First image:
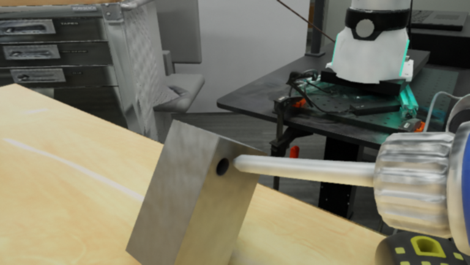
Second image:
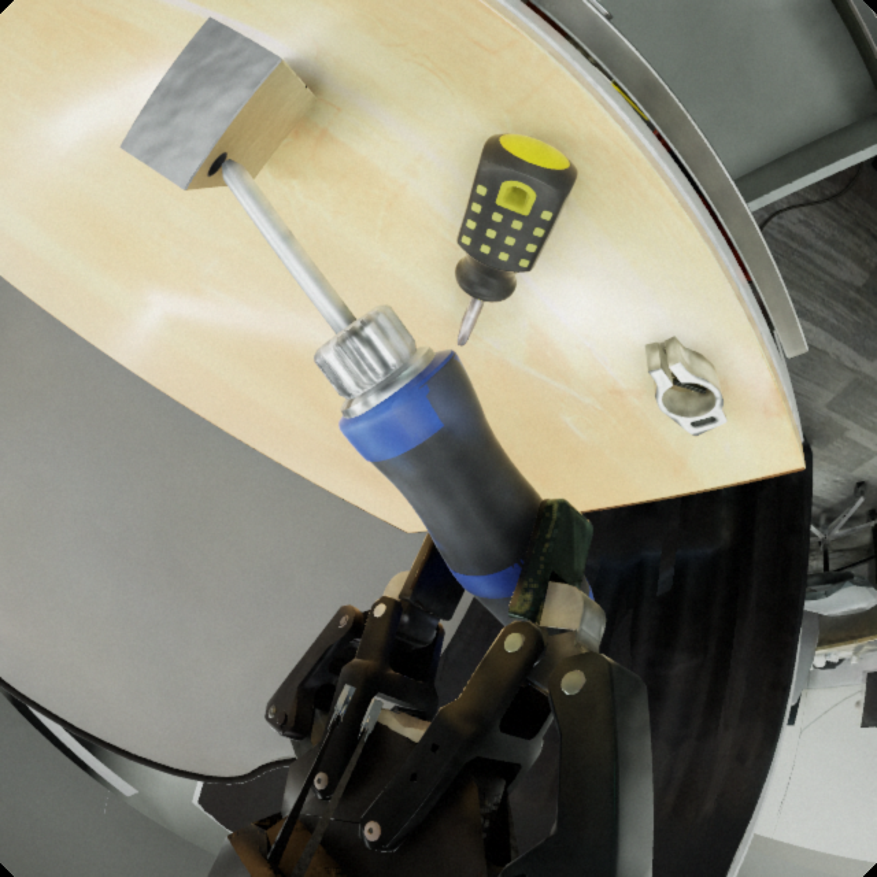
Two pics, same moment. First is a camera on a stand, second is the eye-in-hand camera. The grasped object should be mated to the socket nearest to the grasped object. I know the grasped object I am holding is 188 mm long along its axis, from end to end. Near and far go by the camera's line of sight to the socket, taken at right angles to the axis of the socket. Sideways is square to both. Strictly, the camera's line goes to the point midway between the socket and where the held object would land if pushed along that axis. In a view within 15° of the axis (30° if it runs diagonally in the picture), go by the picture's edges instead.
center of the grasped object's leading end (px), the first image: [235, 162]
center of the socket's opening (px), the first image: [222, 166]
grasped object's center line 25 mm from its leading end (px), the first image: [286, 167]
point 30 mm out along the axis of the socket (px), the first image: [290, 197]
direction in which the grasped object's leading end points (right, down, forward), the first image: [-0.67, 0.01, 0.74]
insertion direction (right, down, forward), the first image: [-0.78, -0.28, 0.56]
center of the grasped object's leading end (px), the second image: [226, 162]
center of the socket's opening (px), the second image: [217, 164]
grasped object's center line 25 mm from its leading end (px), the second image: [273, 231]
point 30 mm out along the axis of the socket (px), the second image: [299, 222]
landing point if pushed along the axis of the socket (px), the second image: [218, 156]
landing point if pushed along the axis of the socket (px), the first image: [228, 159]
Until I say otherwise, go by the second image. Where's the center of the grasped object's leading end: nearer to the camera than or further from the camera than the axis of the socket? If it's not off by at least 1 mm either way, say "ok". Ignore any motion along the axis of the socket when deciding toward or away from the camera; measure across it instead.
nearer
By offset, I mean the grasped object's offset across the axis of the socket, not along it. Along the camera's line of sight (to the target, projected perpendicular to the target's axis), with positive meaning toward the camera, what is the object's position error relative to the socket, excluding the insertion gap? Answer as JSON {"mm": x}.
{"mm": 3.6}
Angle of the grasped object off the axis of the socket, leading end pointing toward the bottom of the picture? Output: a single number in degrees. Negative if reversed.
-17
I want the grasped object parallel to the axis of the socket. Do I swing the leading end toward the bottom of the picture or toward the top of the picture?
down
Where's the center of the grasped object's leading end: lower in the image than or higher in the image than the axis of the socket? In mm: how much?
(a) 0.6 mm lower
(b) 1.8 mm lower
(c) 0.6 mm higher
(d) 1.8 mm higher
d
